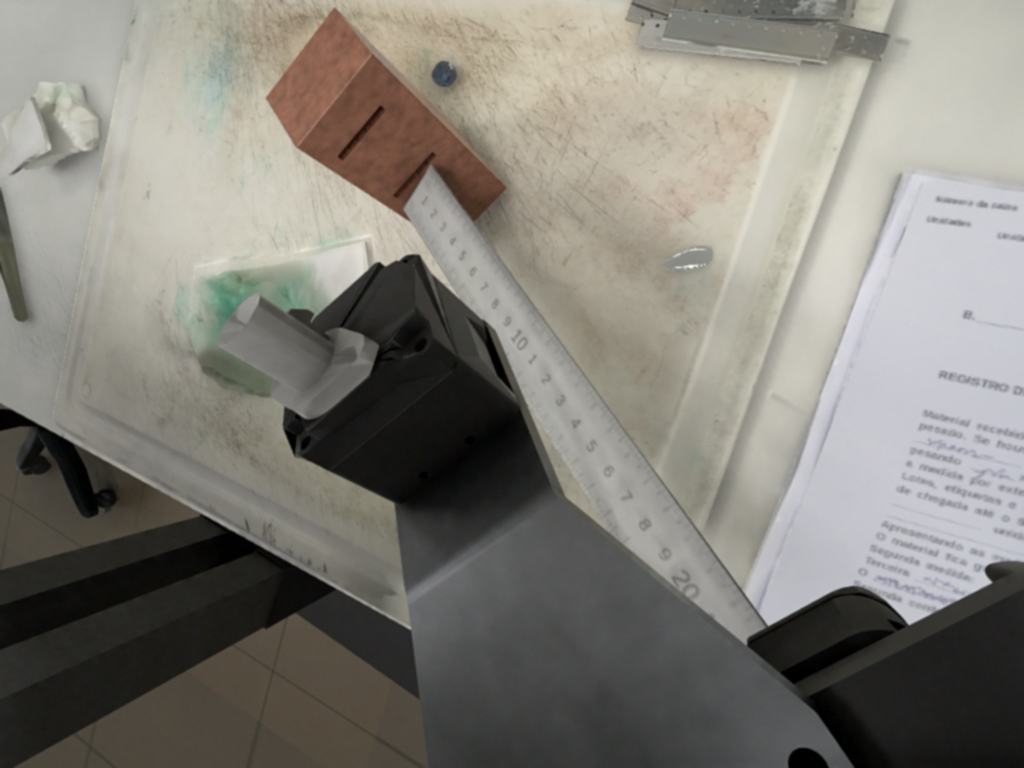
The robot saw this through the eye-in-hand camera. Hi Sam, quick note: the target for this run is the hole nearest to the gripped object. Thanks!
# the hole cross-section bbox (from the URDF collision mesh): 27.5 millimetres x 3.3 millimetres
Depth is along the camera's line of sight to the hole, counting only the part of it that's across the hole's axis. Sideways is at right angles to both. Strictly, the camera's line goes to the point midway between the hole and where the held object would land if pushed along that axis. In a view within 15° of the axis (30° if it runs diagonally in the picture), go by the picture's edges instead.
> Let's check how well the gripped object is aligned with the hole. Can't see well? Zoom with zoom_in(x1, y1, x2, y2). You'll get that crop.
zoom_in(320, 130, 540, 350)
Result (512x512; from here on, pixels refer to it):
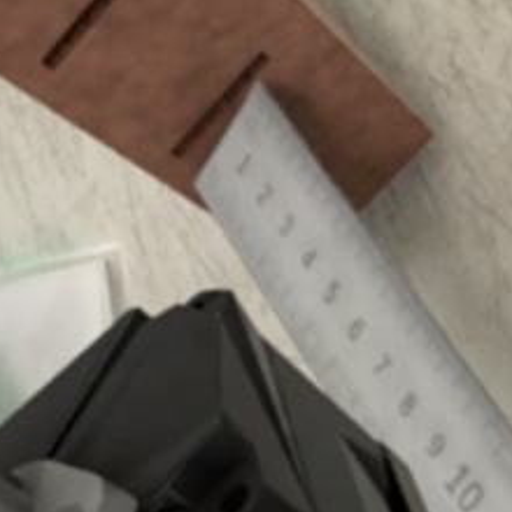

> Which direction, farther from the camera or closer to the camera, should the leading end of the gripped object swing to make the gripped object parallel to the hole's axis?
closer

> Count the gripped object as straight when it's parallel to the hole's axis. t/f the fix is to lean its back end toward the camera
false

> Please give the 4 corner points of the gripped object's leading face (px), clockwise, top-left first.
[257, 80], [261, 82], [196, 185], [192, 183]

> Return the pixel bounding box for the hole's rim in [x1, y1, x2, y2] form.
[169, 50, 271, 159]

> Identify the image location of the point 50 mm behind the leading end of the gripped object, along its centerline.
[334, 292]

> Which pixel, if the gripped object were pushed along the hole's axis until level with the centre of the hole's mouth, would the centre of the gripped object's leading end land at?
[211, 113]

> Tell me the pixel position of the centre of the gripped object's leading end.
[226, 134]

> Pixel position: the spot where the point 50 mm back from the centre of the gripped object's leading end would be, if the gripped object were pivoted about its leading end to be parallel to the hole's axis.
[348, 300]

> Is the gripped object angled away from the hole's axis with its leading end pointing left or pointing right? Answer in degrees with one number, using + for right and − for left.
1

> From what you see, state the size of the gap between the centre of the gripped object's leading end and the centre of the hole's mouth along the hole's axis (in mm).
7 mm

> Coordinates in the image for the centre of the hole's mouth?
[220, 105]

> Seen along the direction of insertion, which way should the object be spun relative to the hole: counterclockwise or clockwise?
It should be spun clockwise.

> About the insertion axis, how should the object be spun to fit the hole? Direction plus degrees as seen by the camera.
CW 12°

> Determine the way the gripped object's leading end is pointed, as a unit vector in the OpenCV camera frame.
[-0.47, -0.75, 0.47]
